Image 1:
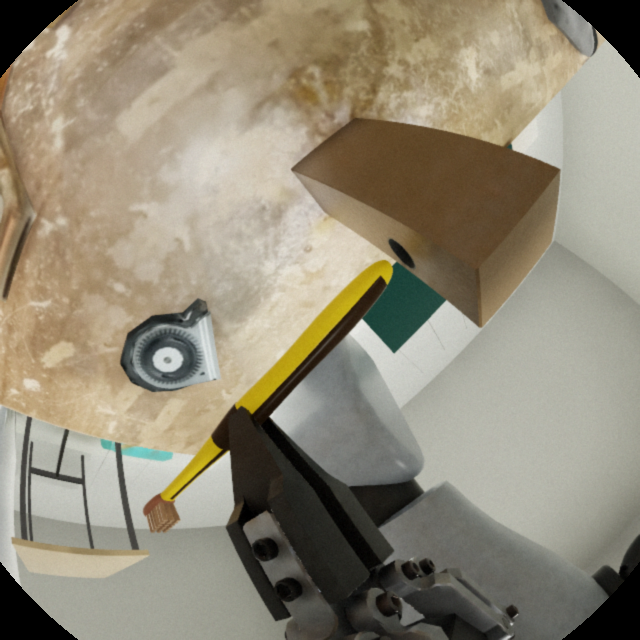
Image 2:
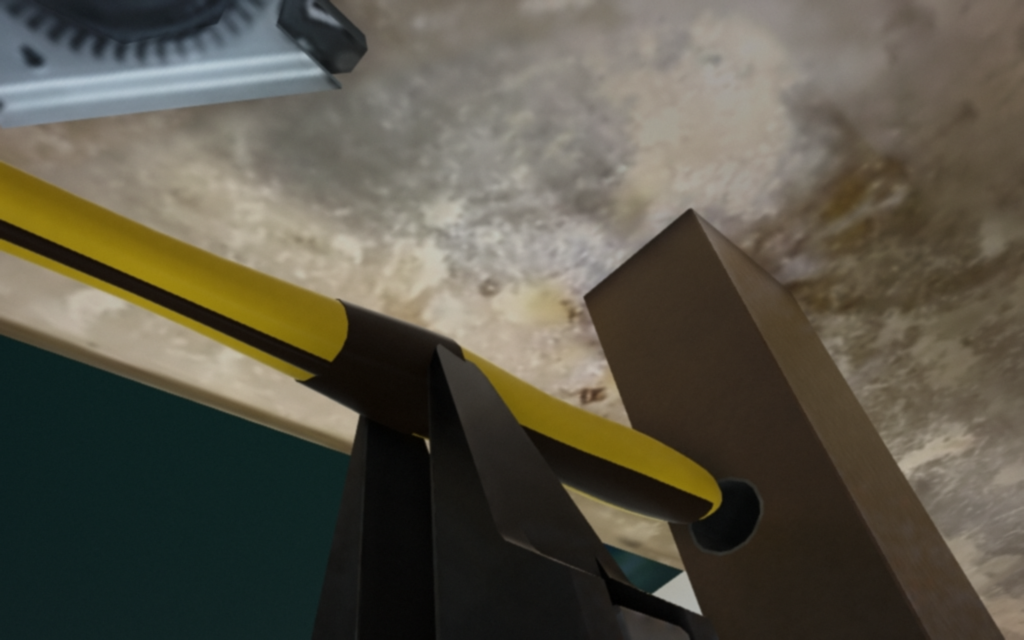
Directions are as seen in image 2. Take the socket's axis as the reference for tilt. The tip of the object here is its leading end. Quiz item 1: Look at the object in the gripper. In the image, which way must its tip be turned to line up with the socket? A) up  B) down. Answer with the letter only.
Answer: B
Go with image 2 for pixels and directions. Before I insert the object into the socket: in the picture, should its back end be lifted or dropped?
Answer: Lifted
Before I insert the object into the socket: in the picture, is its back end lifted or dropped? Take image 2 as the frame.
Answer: Dropped
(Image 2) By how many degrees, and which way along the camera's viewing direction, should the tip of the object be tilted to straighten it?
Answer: 8° toward the camera
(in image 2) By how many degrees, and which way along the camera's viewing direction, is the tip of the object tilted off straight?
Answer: 8° away from the camera
